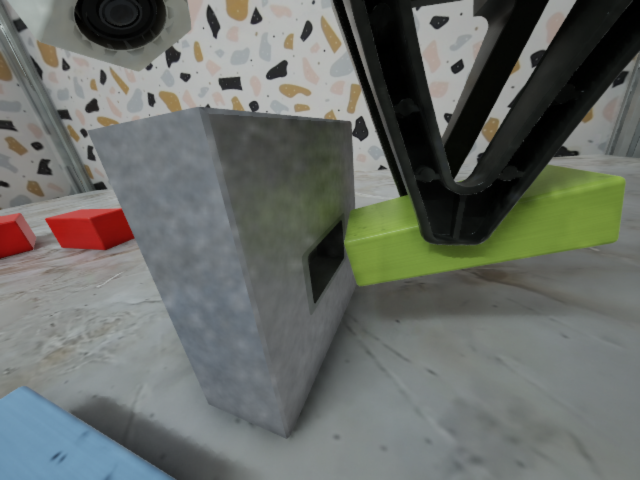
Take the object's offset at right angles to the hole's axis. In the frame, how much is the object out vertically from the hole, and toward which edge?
5 mm, toward the top edge
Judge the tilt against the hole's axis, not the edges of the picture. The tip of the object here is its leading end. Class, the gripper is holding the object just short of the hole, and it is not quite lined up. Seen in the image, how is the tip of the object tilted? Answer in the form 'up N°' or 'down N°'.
down 16.8°
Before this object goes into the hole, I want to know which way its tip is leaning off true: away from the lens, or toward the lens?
Toward the lens
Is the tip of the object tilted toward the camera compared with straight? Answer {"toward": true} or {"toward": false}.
{"toward": true}
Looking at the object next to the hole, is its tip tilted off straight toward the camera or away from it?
Its tip is tilted off toward the camera.
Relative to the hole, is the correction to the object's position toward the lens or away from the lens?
Toward the lens
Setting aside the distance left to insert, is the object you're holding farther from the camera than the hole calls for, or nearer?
Farther
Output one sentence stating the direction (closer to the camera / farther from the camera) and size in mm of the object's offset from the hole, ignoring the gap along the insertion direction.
The object is 3 mm farther from the camera.
